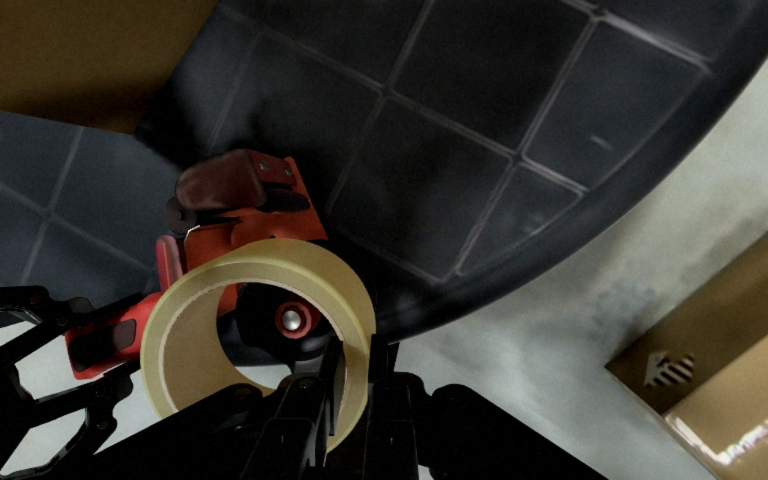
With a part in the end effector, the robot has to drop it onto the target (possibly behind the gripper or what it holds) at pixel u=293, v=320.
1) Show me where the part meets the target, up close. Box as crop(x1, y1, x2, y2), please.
crop(150, 190, 420, 460)
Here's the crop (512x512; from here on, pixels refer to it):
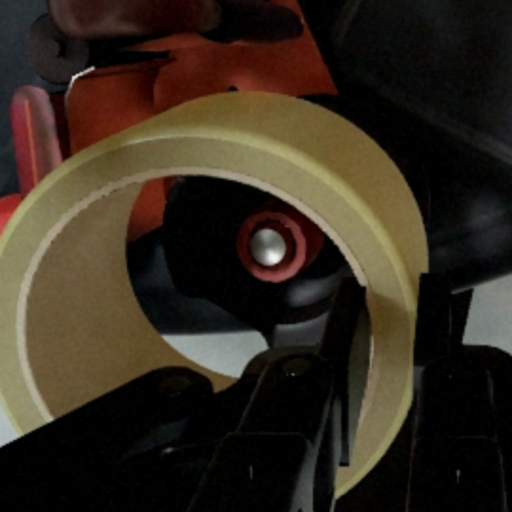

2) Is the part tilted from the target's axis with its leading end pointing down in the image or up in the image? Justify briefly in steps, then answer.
Leading end at [258, 257]
30 mm back along its center line: [225, 305]
If it were straight, that would be at [210, 297]
The difference has a component of 7.3 px down in the image
At about 3.92 px/mm, that's 7.3 / 3.92 = 1.9 mm
Its tail end leans asin(1.9 / 30) = 4° that way, so its leading end points up in the image
Answer: up

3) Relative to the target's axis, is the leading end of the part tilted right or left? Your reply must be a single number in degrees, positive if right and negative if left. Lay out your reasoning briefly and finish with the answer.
Leading end at [258, 257]
30 mm back along its center line: [225, 305]
If it were straight, that would be at [210, 297]
The difference has a component of 14.1 px right
At about 3.86 px/mm, that's 14.1 / 3.86 = 3.7 mm
Its tail end leans asin(3.7 / 30) = 7° that way, so its leading end points left
Answer: -7
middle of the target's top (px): [271, 246]
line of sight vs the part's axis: 26°
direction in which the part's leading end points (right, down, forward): [0.01, -0.16, 0.99]
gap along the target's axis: 7.4 mm
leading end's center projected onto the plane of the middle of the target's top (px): [267, 249]
